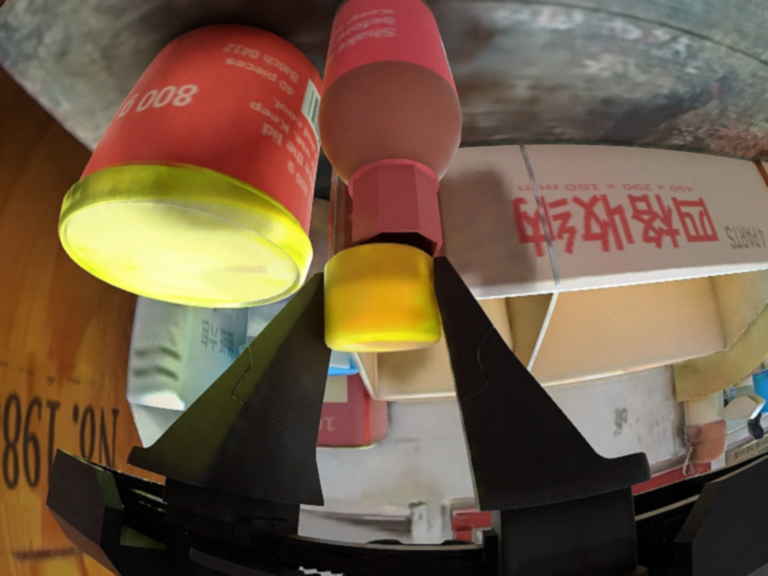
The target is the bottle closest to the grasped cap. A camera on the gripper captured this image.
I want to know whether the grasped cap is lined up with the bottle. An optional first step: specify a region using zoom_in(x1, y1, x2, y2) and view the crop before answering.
zoom_in(300, 180, 500, 380)
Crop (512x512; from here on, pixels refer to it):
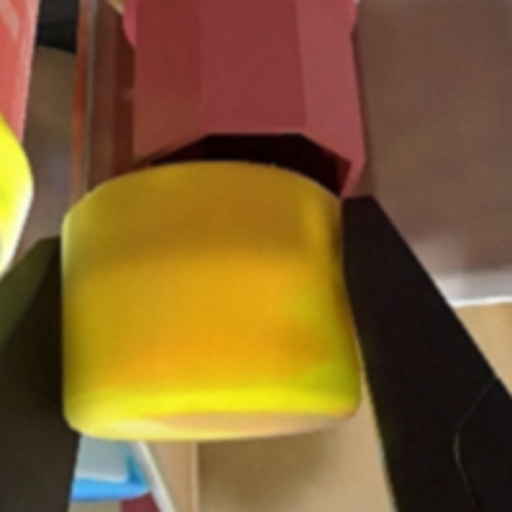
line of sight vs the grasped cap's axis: 70°
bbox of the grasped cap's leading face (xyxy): [68, 155, 339, 252]
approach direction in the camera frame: [-0.03, -0.94, 0.34]
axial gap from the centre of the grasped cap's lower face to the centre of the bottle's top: 2.4 mm
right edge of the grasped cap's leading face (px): (339, 204)
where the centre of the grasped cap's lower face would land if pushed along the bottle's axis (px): (203, 192)

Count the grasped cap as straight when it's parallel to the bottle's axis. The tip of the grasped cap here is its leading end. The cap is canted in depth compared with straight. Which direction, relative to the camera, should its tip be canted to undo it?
Away from the camera

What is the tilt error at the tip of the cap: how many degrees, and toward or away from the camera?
3° toward the camera

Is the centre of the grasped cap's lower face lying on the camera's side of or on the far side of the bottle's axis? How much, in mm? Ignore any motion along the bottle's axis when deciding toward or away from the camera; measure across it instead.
2.7 mm to the far side

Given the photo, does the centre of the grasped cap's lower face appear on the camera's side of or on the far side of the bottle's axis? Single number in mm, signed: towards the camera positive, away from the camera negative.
-2.7
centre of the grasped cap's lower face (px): (204, 210)
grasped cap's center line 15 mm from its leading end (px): (209, 331)
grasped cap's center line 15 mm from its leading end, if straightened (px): (207, 329)
